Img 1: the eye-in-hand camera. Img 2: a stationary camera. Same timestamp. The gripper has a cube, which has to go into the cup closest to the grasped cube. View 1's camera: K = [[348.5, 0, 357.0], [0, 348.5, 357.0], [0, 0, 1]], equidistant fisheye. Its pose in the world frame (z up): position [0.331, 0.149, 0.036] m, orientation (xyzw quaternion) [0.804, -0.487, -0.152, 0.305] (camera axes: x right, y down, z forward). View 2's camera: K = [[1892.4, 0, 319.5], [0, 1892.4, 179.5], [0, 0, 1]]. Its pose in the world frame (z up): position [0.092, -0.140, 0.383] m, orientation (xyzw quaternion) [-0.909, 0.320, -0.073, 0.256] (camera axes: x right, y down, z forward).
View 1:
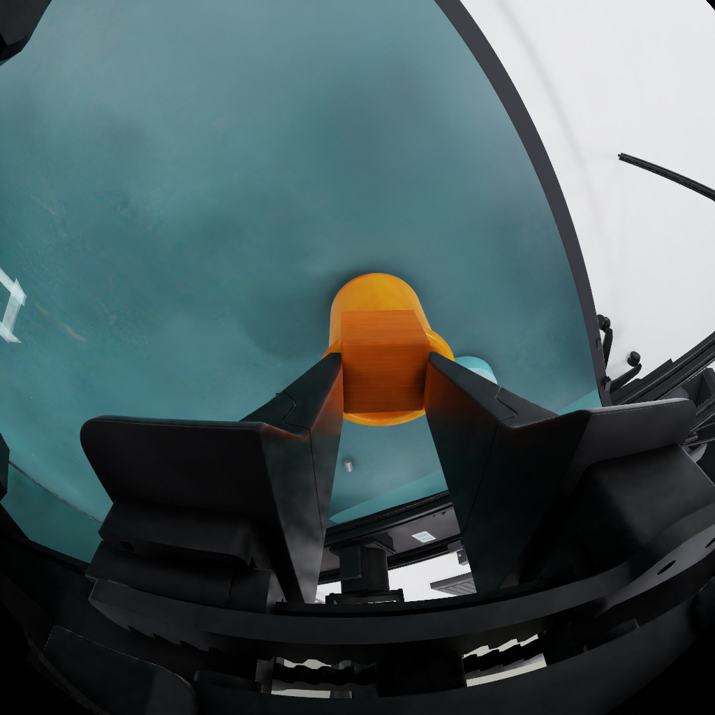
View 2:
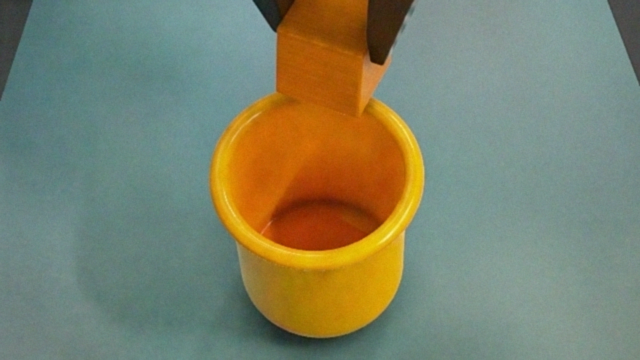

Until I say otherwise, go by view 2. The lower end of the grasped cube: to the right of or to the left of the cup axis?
right
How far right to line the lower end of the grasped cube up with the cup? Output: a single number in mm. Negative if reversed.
-6.3
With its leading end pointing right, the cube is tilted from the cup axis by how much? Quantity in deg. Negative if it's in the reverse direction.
-4
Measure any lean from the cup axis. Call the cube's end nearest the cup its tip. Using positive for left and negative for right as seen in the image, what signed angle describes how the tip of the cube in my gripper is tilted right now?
4°
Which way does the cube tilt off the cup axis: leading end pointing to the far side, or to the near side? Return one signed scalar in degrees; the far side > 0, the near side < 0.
-10
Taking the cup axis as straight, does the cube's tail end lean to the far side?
yes
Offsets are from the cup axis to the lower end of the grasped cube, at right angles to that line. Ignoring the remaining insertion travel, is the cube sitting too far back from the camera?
Yes.
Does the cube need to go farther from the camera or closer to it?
Closer to the camera, by 26.9 mm.
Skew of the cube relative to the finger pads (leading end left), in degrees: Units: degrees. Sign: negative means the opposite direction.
1
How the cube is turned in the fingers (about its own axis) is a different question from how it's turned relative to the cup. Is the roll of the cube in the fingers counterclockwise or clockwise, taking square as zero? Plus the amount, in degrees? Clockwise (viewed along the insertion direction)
0 deg
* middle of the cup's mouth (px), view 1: (387, 383)
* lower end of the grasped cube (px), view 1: (377, 342)
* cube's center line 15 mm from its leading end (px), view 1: (381, 363)
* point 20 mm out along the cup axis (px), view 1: (393, 419)
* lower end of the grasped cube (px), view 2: (333, 77)
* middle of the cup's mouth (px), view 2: (316, 171)
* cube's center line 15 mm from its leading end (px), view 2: (335, 39)
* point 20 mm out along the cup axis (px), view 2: (313, 132)
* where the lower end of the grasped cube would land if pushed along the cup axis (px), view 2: (334, 89)
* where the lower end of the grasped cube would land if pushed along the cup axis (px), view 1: (375, 332)
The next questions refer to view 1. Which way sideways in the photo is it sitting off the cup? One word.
left
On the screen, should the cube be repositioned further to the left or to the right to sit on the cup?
It should be repositioned further to the right.
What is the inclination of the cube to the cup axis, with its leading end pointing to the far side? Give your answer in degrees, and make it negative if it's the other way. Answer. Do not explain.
11
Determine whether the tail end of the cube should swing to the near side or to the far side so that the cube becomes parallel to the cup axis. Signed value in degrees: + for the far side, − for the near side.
11
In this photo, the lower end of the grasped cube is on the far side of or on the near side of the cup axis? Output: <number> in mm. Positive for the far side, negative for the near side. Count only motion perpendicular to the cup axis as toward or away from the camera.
-27.6
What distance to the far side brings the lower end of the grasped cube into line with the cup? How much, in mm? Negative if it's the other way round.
27.6
